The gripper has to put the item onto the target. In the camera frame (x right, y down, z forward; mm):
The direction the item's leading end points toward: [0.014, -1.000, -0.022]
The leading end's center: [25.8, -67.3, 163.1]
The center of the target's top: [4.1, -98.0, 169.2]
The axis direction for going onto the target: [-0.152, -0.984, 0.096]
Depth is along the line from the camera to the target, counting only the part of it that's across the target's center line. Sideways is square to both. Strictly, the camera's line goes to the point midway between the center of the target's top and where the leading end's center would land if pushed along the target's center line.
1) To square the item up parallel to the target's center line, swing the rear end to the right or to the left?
Right
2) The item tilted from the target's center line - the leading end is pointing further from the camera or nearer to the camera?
Nearer
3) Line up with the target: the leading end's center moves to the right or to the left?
Left
